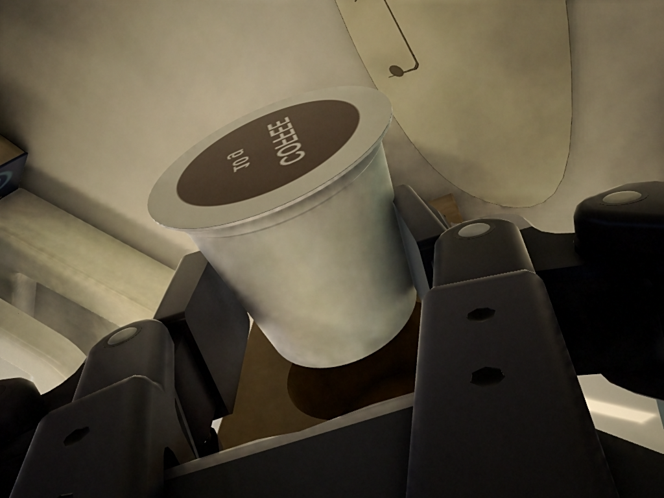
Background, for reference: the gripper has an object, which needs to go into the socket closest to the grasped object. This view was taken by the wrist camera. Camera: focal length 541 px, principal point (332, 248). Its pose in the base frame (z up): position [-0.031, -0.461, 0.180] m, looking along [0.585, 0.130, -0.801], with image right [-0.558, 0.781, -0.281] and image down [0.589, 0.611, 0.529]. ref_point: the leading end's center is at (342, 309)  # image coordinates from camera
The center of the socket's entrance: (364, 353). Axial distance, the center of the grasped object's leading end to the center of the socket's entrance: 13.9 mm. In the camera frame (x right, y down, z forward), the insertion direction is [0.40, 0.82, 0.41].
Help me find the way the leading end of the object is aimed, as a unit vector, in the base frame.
[0.58, 0.81, -0.13]
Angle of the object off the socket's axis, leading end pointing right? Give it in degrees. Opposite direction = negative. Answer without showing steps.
-1
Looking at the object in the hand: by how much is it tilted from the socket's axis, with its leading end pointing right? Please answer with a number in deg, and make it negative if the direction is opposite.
-1
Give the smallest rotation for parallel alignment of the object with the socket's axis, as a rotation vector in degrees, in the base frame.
[6, -4, 5]
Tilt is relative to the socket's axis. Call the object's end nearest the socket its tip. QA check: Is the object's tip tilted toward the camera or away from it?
The tip is tilted 9° away from the camera.
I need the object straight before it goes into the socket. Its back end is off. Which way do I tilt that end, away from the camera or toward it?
Away from the camera.
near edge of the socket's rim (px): (390, 405)
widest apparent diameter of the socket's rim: 172 px
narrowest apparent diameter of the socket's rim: 102 px
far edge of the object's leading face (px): (323, 270)
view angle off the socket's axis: 55 degrees
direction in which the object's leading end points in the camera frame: [0.35, 0.77, 0.54]
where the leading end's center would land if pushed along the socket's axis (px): (364, 352)
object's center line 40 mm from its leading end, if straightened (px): (268, 160)
